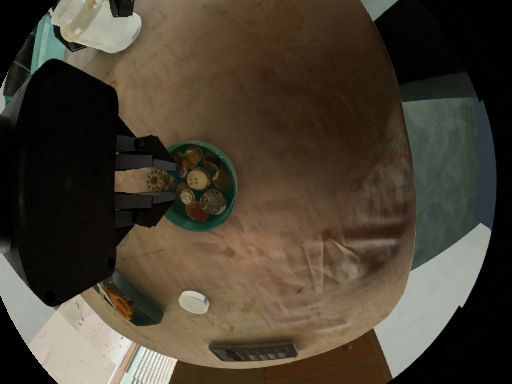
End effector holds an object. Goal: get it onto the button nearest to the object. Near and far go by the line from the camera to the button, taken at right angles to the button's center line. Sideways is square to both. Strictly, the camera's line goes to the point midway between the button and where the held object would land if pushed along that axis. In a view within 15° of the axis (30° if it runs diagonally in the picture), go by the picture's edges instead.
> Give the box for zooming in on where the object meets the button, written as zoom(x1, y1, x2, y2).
zoom(110, 140, 210, 240)
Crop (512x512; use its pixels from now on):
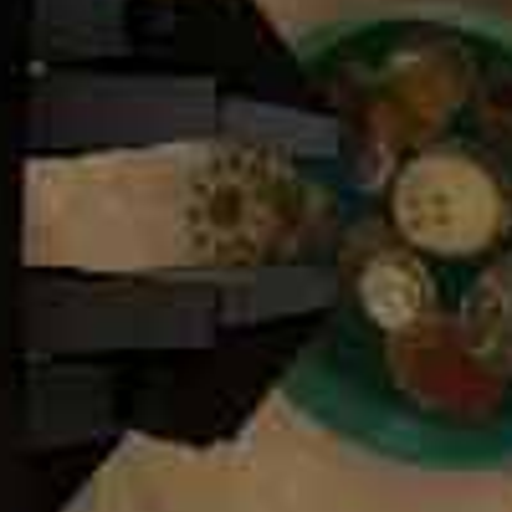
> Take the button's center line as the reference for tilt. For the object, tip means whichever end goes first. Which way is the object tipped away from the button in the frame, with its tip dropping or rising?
dropping
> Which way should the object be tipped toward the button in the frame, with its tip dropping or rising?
rising
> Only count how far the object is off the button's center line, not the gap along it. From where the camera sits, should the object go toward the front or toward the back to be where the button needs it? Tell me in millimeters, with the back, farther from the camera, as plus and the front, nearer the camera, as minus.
+2.3 mm
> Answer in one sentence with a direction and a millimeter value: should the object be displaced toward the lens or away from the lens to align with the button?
It should be displaced 2.3 mm away from the lens.
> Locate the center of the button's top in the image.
[298, 216]
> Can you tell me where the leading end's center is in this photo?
[261, 211]
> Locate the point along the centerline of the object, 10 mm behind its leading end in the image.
[231, 211]
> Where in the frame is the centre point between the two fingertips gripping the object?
[266, 210]
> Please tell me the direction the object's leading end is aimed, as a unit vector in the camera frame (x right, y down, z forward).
[0.05, -0.05, 1.00]
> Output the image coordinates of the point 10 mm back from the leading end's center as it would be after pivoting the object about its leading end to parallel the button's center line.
[233, 227]
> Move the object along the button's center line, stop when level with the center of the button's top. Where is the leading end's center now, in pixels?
[296, 191]
